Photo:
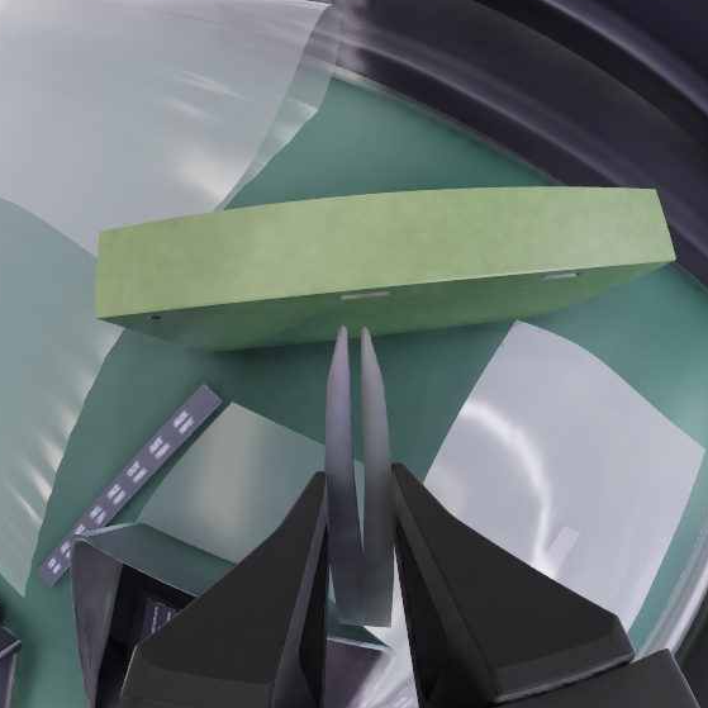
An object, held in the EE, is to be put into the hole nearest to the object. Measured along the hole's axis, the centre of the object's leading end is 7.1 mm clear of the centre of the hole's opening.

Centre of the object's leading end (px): (353, 324)
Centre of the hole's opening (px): (365, 295)
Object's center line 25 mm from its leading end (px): (356, 420)
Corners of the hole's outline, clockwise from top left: (341, 296), (390, 291), (389, 294), (341, 299)
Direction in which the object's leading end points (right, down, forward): [-0.03, -1.00, -0.08]
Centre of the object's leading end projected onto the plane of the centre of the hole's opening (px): (350, 297)

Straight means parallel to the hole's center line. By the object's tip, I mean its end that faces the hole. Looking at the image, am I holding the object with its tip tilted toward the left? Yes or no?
No

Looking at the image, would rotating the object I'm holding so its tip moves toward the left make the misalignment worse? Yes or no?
No

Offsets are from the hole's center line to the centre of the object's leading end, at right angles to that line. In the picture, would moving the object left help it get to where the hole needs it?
No

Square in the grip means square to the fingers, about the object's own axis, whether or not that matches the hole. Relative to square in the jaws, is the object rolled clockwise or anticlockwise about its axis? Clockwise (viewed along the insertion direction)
Anticlockwise

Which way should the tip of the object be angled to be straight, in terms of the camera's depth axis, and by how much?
Away from the camera, 16°

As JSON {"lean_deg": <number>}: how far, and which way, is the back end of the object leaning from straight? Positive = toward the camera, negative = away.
{"lean_deg": -16}

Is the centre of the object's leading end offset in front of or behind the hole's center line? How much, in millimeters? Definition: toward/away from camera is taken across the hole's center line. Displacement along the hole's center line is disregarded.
In front, 0.2 mm
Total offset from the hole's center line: 3.9 mm
